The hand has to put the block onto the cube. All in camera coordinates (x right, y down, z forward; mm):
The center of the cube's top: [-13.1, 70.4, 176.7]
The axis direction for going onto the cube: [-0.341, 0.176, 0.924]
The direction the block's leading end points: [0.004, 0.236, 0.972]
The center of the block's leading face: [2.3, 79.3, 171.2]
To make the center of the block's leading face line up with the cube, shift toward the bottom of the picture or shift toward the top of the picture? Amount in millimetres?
10 mm up

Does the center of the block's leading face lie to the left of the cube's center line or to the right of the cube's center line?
right

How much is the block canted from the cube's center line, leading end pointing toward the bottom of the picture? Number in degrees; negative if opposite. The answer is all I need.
2.9

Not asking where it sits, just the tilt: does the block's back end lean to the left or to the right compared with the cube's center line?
left
